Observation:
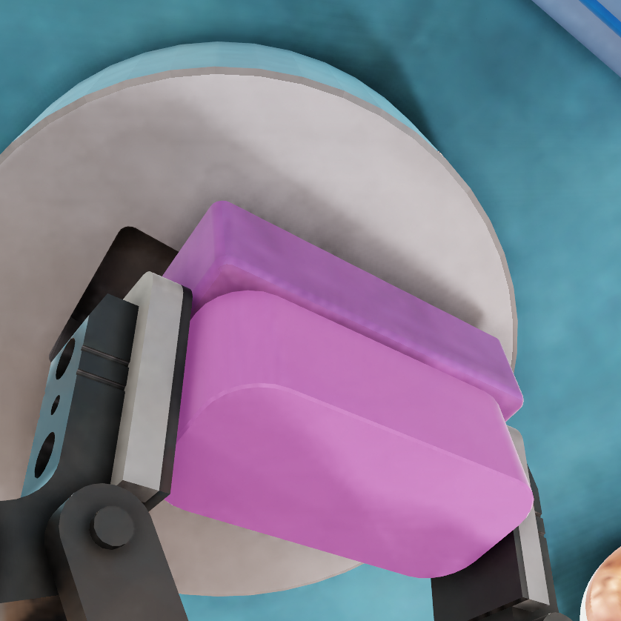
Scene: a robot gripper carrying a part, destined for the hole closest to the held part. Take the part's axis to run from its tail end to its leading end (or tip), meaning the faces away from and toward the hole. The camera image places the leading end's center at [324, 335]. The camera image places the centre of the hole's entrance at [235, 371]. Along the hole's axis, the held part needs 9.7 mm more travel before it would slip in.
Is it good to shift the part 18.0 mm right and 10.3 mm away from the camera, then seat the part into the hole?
No. That move goes the wrong way. Tilt the part's tail end 17° toward the camera, pivoting on its leading end. Shift the part 18.0 mm left and 10.3 mm away from the camera. Then slide it straight in.
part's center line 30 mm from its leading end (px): [348, 455]
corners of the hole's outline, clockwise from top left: [124, 221], [412, 381], [327, 495], [44, 361]
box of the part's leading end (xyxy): [124, 194, 504, 439]
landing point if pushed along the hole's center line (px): [319, 315]
